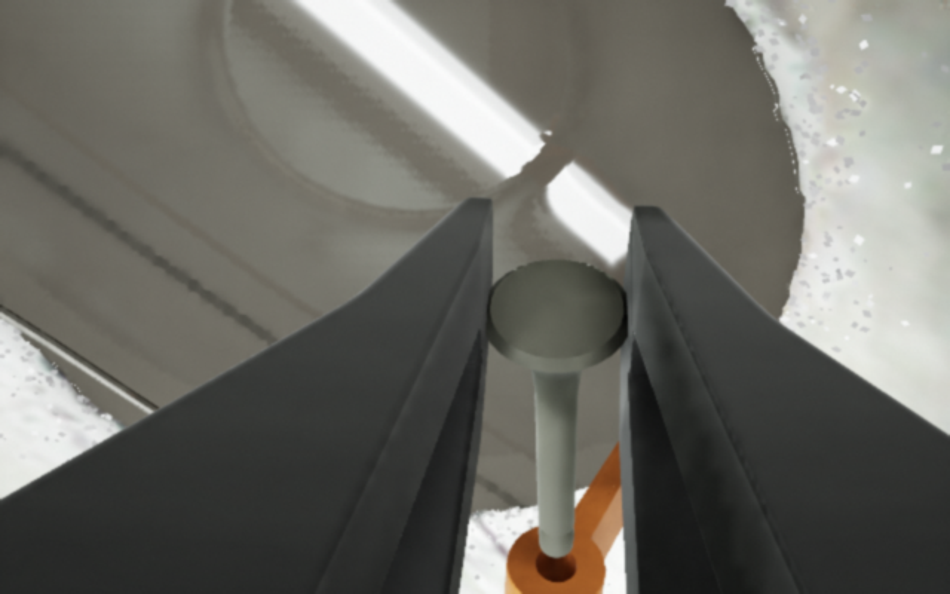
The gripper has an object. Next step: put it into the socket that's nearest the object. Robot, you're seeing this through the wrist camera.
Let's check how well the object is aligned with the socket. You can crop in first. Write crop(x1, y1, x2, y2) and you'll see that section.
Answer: crop(400, 314, 680, 594)
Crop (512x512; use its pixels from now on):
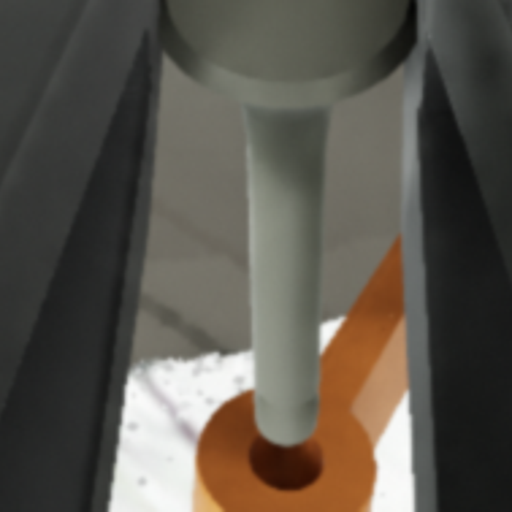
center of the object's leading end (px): (286, 417)
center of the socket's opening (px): (286, 458)
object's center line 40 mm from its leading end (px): (287, 94)
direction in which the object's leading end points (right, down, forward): [0.06, 0.67, 0.74]
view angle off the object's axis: 28.8 deg
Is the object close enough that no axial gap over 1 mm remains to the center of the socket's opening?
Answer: no
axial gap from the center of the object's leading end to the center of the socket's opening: 6 mm
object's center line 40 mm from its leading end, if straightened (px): (333, 38)
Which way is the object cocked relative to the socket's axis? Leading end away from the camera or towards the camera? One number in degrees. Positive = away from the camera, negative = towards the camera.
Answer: 7.4
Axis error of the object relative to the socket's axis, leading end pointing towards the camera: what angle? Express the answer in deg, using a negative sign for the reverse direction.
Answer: -7.4
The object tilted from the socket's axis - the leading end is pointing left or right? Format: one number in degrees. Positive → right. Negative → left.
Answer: 3.4
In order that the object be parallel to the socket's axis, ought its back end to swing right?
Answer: yes
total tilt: 8.1 deg
